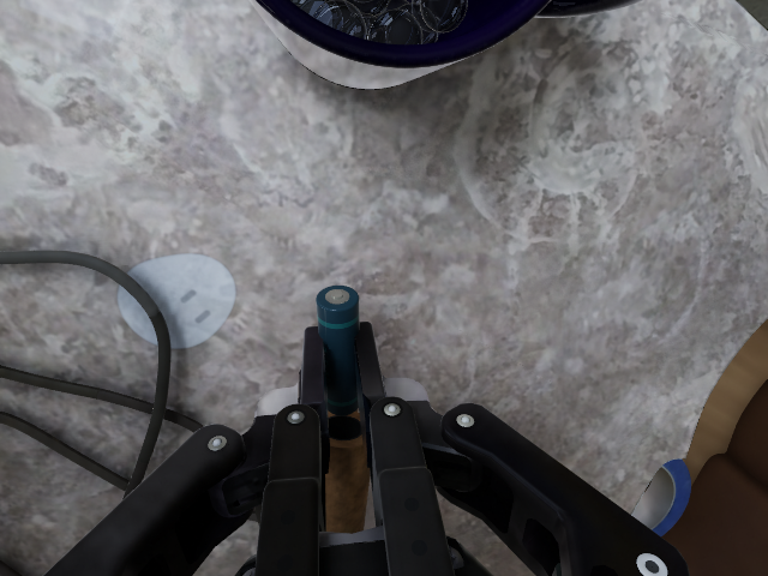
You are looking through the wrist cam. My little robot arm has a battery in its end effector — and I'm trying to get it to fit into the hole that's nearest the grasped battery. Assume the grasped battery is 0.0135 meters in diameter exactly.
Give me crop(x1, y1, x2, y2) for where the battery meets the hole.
crop(210, 280, 440, 510)
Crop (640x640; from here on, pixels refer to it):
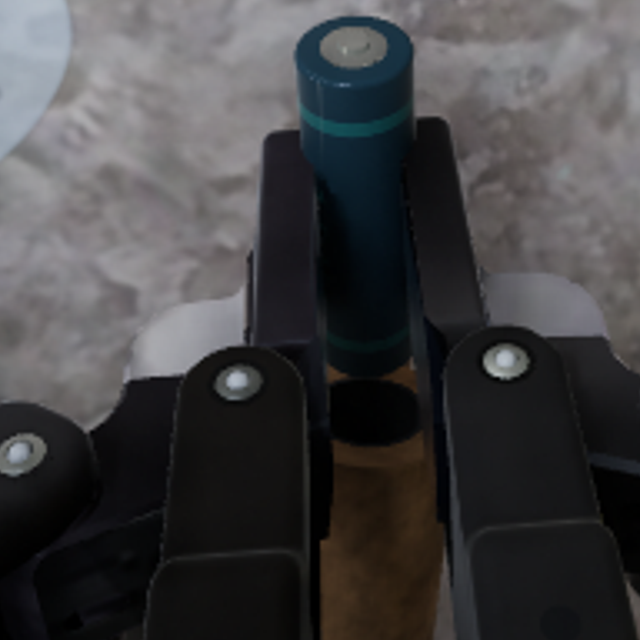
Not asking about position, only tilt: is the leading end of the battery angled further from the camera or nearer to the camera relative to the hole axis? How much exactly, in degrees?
18 degrees further
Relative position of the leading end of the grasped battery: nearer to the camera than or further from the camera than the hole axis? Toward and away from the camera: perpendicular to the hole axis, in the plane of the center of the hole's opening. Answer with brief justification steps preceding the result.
Leading end at (368, 342), hole at (367, 410)
Gap along the axis ≈ 7.9 mm
Pushed straight in, it lands at (363, 392)
Its miss has a component of 17.4 px further from the camera
Scale that way ≈ 4.31 px/mm
Offset = 17.4 / 4.31 = 4.0 mm
So: further
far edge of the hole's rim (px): (370, 380)
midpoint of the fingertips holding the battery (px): (360, 186)
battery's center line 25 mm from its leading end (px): (361, 205)
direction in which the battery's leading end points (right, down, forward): [-0.02, 0.81, 0.58]
